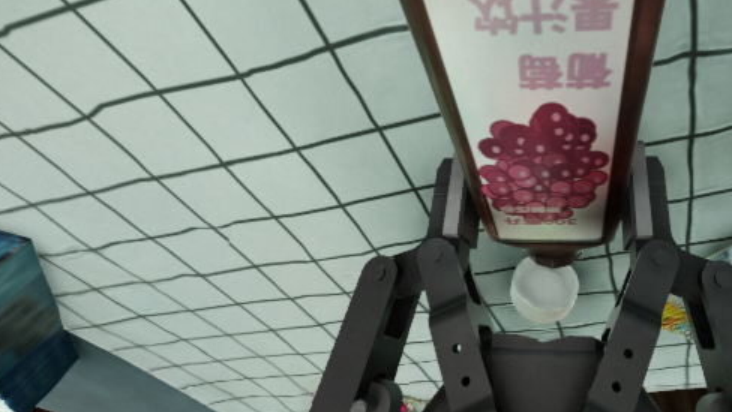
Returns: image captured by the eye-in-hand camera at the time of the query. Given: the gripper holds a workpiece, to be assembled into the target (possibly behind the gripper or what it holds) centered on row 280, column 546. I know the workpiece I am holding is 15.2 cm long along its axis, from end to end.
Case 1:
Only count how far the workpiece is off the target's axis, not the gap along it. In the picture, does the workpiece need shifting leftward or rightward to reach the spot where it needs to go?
It needs shifting rightward.
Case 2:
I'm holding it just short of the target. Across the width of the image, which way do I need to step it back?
To the right.
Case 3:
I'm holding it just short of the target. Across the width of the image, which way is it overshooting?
To the left.
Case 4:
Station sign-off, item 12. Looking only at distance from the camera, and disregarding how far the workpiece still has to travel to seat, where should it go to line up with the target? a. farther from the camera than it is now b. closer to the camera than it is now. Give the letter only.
b
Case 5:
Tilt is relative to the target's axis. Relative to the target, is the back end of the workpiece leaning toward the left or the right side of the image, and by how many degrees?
Toward the left side, 9 degrees
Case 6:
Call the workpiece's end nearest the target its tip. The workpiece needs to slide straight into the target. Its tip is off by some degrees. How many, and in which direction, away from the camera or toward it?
16 degrees, away from the camera.
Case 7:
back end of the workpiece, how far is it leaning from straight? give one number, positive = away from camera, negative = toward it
-16°
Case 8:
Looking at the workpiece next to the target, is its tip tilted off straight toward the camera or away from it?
Its tip is tilted off away from the camera.
